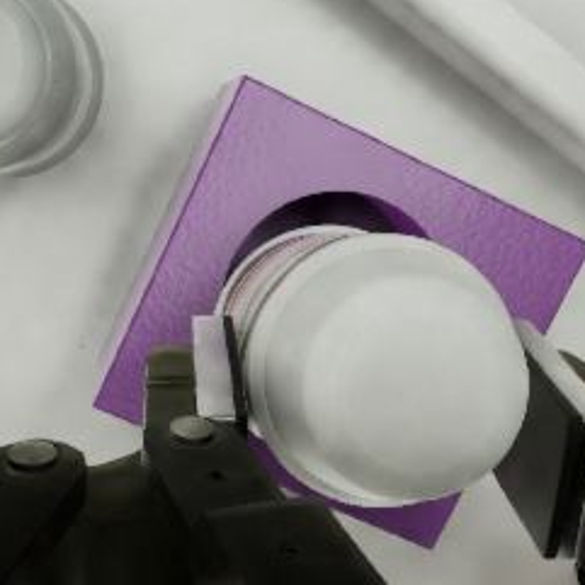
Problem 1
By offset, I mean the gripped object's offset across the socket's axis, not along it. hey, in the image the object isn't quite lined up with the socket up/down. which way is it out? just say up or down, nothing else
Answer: down

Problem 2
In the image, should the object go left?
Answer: No

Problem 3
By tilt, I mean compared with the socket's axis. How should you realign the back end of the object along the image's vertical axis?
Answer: Tilt it down

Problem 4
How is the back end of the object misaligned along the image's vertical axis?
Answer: Tilted up
